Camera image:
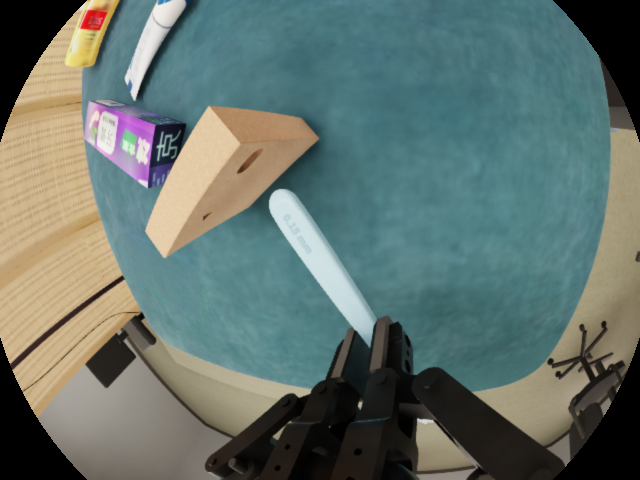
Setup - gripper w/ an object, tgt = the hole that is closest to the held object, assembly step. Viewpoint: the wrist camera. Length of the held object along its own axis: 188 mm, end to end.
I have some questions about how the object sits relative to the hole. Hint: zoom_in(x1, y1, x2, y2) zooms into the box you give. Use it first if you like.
zoom_in(210, 140, 370, 300)
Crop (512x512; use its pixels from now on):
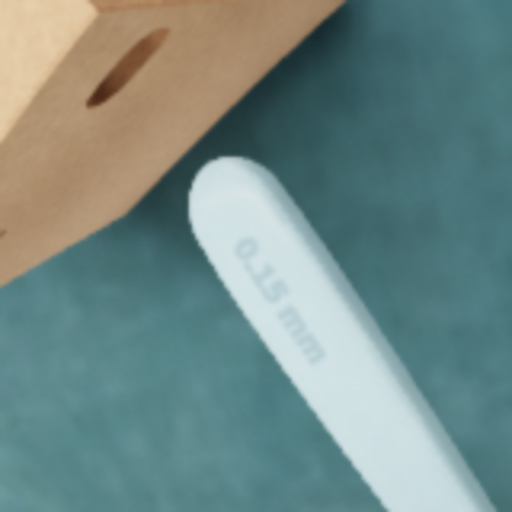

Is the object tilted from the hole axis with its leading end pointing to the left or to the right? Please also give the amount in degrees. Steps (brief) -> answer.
Leading end at [208, 163]
50 mm back along its center line: [395, 451]
If it were straight, that would be at [428, 426]
The difference has a component of 40.6 px to the left
At about 6.71 px/mm, that's 40.6 / 6.71 = 6.1 mm
Its tail end leans asin(6.1 / 50) = 7° that way, so its leading end points to the right
So: 7° right

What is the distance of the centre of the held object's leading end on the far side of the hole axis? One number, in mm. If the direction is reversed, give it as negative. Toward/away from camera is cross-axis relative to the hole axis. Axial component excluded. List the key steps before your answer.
Leading end at [208, 163], hole at [127, 68]
Gap along the axis ≈ 16.4 mm
Pushed straight in, it lands at [137, 78]
Its miss has a component of 14.3 px further from the camera
Scale that way ≈ 2.01 px/mm
Offset = 14.3 / 2.01 = 7.1 mm
So: 7.1

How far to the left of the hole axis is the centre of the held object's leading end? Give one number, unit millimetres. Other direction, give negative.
-0.1
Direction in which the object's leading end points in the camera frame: [-0.54, -0.83, -0.15]
